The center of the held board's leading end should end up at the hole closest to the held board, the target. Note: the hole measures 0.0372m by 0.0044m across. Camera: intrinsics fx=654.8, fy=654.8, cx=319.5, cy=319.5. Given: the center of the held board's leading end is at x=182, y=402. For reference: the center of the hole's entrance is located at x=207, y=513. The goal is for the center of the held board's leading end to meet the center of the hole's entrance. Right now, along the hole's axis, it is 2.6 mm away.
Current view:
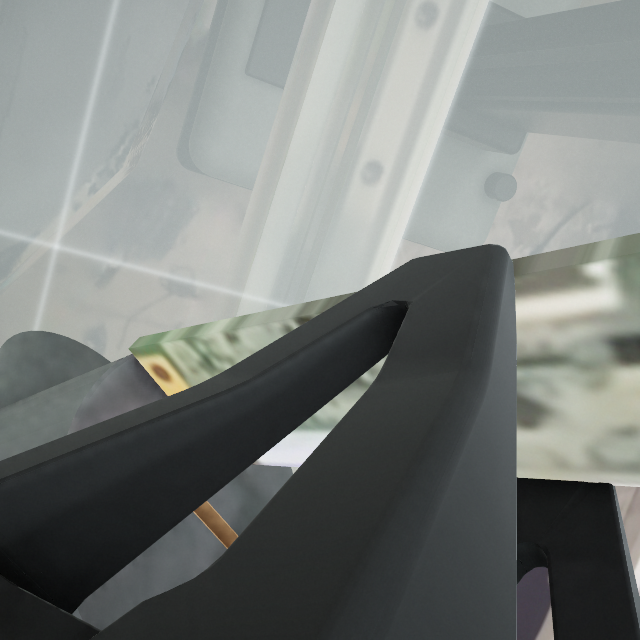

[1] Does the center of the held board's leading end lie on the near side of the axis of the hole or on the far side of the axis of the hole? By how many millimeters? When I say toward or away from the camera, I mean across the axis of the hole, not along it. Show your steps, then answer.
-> Leading end at x=182, y=402, hole at x=207, y=513
Gap along the axis ≈ 2.6 mm
Pushed straight in, it lands at x=174, y=405
Its miss has a component of 4.5 px to the near side
Scale that way ≈ 2.97 px/mm
Offset = 4.5 / 2.97 = 1.5 mm
=> Near side, 1.5 mm

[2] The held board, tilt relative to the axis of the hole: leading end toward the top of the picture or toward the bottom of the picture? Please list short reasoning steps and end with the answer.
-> Leading end at x=182, y=402
50 mm back along its center line: x=347, y=394
If it were straight, that would be at x=377, y=334
The difference has a component of 52.8 px toward the bottom of the picture
At about 5.49 px/mm, that's 52.8 / 5.49 = 9.6 mm
Its tail end leans asin(9.6 / 50) = 11° that way, so its leading end points toward the top of the picture
=> Up

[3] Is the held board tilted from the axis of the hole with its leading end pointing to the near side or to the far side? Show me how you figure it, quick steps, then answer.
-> If it were straight, the held board would be seen about 50° from end-on
It's seen about 34° from end-on
Its tail end leans 50 - 34 = 16° to the near side, so its leading end points to the far side
=> Far side

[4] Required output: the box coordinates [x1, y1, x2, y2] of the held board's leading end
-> [126, 337, 233, 462]

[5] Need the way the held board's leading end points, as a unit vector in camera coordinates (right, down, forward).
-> [-0.71, 0.12, 0.69]

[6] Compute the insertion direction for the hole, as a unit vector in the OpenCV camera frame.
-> [-0.84, 0.32, 0.44]

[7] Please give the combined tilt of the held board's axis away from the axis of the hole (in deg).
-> 20°
